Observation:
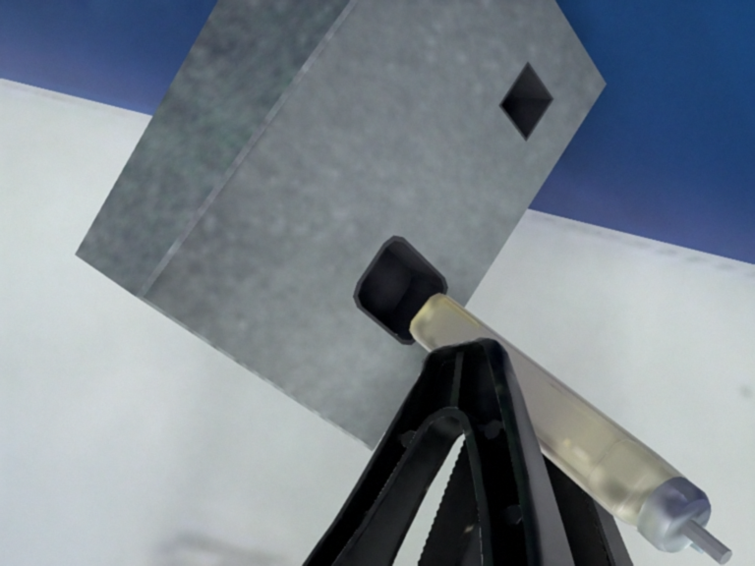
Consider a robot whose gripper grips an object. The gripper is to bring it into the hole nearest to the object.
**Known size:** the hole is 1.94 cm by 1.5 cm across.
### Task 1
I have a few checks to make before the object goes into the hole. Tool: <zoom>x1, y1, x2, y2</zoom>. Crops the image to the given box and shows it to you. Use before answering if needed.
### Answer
<zoom>270, 126, 710, 566</zoom>
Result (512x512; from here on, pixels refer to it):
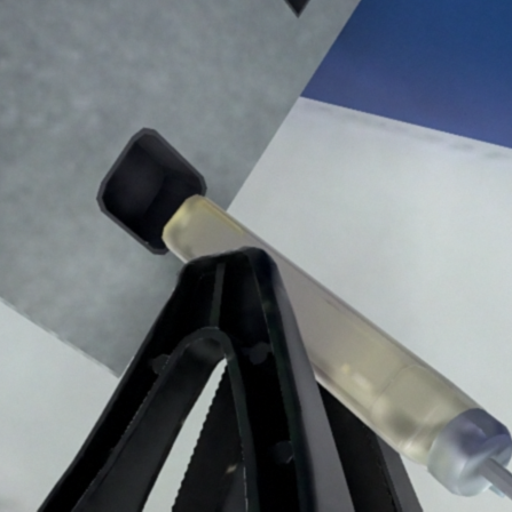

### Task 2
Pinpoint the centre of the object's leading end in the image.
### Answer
[197, 229]

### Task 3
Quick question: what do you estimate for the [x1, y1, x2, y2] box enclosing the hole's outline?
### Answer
[95, 125, 208, 256]

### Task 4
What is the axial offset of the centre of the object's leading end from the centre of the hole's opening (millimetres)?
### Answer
11.3 mm

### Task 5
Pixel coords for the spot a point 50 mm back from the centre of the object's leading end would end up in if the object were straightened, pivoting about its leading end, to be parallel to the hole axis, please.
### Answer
[471, 341]

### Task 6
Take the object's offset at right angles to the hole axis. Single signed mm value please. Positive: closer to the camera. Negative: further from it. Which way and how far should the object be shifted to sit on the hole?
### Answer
1.6

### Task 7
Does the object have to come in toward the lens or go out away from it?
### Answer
in

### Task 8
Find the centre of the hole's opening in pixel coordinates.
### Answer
[154, 193]

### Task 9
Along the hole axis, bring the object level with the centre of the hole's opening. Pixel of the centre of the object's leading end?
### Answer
[154, 212]

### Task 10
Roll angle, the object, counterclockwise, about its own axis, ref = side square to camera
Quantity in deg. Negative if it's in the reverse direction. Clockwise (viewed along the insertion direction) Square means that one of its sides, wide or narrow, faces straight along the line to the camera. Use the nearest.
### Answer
+1

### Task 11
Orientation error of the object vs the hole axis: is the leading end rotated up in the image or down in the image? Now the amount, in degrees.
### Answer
Up, 12°

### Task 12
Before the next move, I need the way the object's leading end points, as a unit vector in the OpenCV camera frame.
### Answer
[-0.47, -0.40, 0.79]

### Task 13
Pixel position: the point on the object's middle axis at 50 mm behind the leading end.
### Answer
[423, 414]

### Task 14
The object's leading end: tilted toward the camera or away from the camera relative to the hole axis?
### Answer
Away

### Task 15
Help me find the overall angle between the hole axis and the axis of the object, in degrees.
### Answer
12°
